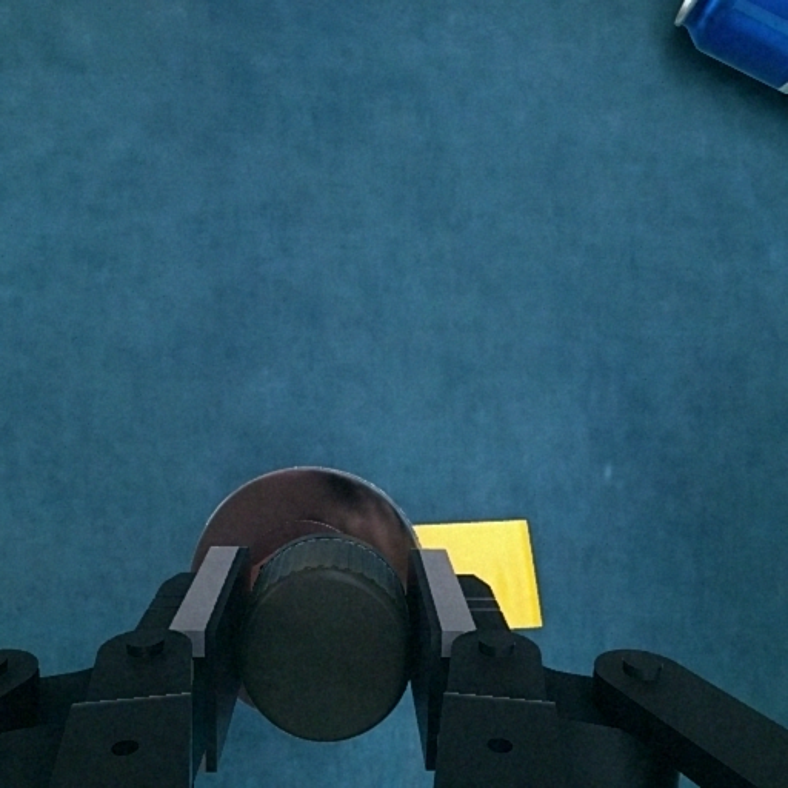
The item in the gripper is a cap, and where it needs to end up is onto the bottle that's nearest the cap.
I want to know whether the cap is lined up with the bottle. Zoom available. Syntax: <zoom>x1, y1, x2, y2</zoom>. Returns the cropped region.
<zoom>230, 490, 520, 780</zoom>
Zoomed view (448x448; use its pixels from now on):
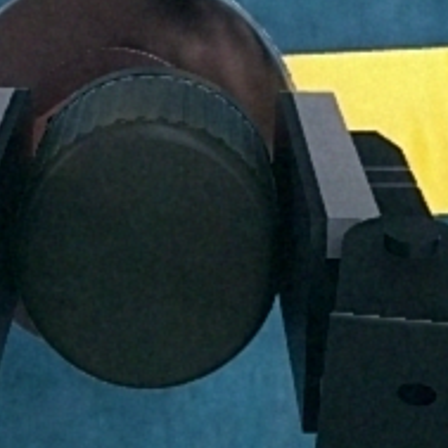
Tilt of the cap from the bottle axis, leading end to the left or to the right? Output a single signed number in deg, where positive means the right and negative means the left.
+1.4
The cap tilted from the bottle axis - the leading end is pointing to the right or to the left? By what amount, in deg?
Right, 1.4°
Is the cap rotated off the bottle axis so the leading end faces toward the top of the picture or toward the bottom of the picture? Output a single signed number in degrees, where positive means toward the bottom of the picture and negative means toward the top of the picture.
-17.4
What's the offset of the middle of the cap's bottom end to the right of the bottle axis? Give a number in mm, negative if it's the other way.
+5.3
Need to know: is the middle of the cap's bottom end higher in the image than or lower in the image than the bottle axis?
Lower
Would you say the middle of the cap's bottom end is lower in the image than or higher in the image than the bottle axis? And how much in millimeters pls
Lower, 2.3 mm
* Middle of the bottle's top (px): (110, 168)
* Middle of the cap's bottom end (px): (153, 190)
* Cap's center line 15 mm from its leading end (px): (149, 242)
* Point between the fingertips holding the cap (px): (151, 187)
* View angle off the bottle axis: 3.3°
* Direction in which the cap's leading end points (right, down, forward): [-0.05, -0.11, 0.99]
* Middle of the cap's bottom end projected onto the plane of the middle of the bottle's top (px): (153, 187)
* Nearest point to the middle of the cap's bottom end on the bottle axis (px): (109, 170)
